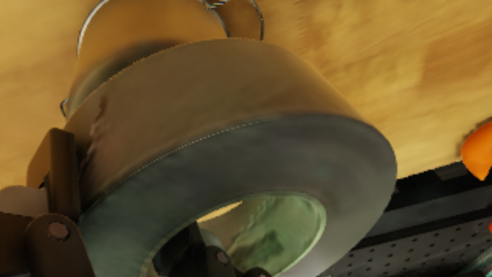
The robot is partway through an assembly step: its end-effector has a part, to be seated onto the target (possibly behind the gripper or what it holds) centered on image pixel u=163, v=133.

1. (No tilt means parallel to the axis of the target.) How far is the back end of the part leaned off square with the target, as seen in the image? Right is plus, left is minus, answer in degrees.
9.6°

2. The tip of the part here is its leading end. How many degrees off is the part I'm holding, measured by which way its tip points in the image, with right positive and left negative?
-9.6°

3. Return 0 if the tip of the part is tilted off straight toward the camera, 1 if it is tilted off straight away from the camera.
0

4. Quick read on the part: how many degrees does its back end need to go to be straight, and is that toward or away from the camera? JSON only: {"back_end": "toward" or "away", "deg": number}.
{"back_end": "toward", "deg": 2.6}

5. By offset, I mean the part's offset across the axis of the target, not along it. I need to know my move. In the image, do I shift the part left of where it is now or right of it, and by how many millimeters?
Left of it, 15.6 mm

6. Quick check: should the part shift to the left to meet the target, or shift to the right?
It should shift to the left.

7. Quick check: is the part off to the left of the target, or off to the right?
It's off to the right.

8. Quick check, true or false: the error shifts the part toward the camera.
False

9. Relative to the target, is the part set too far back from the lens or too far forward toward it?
Too far back from the lens, 18.2 mm.

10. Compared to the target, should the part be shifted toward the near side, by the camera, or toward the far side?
Toward the near side, 18.2 mm.
